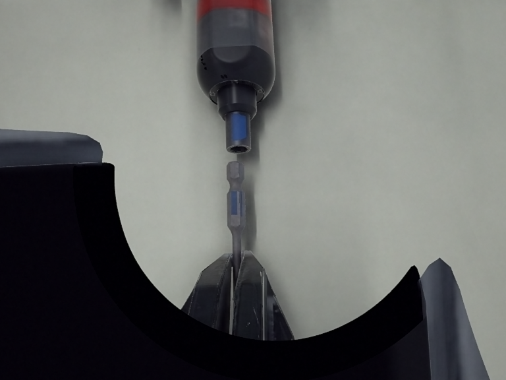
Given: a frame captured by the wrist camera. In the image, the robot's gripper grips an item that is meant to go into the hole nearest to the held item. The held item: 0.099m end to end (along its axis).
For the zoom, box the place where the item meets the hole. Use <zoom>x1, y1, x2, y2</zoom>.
<zoom>150, 120, 290, 260</zoom>
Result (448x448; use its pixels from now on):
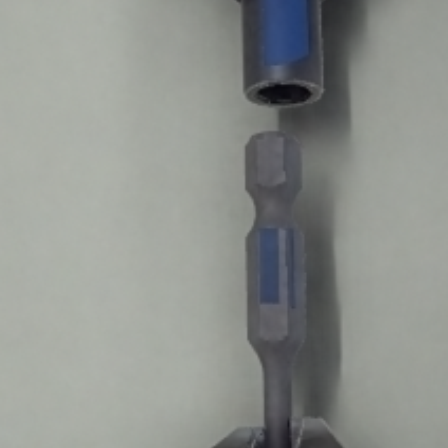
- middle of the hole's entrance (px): (283, 94)
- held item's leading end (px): (272, 137)
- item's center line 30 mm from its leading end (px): (277, 378)
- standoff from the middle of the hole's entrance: 6.2 mm
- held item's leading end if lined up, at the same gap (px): (285, 141)
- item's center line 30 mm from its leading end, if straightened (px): (279, 377)
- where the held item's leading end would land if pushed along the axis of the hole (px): (271, 90)
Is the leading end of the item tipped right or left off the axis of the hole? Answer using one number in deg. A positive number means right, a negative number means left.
+1
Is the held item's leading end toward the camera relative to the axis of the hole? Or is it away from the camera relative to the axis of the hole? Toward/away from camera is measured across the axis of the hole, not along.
toward
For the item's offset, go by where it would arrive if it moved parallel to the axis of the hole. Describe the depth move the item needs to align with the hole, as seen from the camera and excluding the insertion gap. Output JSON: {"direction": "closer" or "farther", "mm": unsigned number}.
{"direction": "farther", "mm": 1.8}
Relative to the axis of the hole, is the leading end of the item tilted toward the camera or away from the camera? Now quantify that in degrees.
toward, 1 degree
